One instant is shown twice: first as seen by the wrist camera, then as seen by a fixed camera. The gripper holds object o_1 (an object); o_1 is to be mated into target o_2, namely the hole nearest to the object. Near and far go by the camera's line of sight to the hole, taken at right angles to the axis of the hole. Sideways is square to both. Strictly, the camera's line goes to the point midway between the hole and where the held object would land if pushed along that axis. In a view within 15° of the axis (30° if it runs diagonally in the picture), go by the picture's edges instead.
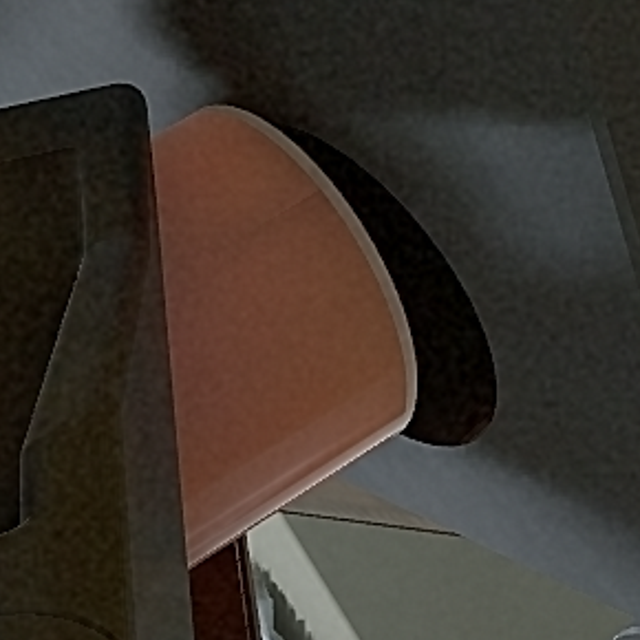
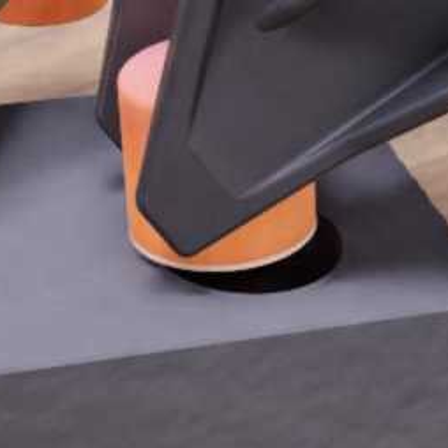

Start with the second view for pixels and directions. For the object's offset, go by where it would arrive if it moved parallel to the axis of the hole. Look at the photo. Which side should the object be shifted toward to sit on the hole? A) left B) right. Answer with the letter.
B

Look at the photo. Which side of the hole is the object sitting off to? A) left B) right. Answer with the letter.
A

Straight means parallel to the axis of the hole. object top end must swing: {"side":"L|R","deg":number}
{"side":"R","deg":6}

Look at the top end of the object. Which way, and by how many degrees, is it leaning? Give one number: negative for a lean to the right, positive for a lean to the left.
+6°

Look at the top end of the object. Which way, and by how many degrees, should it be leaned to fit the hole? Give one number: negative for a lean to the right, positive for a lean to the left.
-6°

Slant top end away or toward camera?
toward

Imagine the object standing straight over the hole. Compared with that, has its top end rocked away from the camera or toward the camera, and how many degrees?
Away from the camera, 3 degrees.

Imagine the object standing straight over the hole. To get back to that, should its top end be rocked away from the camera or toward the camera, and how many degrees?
Toward the camera, 3 degrees.
